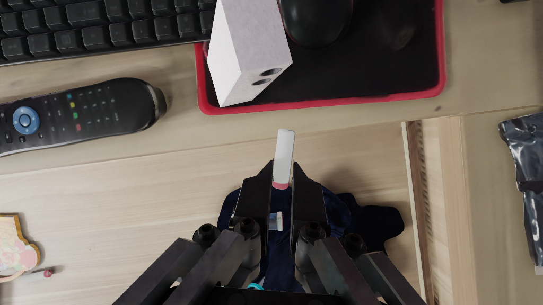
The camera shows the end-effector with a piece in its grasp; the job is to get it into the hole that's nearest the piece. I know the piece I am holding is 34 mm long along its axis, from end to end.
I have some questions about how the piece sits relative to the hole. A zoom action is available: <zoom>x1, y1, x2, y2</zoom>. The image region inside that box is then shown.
<zoom>210, 20, 370, 180</zoom>
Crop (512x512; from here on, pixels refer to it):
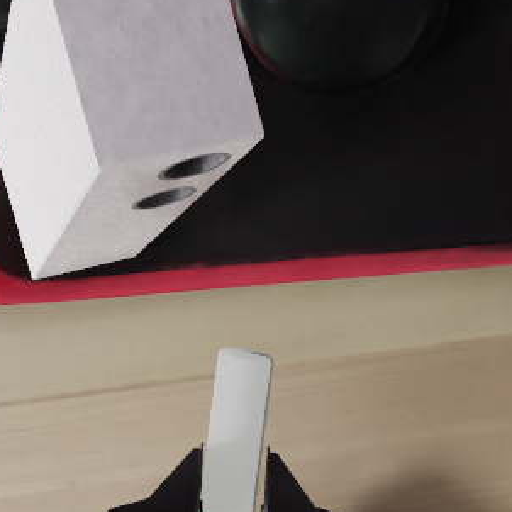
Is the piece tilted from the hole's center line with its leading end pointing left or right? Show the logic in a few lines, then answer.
Leading end at (246, 349)
20 mm back along its center line: (232, 460)
If it were straight, that would be at (275, 457)
The difference has a component of 42.3 px left
At about 5.6 px/mm, that's 42.3 / 5.6 = 7.6 mm
Its tail end leans asin(7.6 / 20) = 22° that way, so its leading end points right
=> Right
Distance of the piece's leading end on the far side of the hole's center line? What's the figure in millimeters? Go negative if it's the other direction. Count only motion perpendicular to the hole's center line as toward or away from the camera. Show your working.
Leading end at (246, 349), hole at (194, 166)
Gap along the axis ≈ 32.9 mm
Pushed straight in, it lands at (197, 166)
Its miss has a component of 0.5 px away from the camera
Scale that way ≈ 1.3 px/mm
Offset = 0.5 / 1.3 = 0.4 mm
=> 0.4
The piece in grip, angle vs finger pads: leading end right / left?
Right
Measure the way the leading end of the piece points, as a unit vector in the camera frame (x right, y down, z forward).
[0.12, -0.99, -0.10]
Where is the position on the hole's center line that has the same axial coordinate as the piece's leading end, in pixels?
(243, 349)
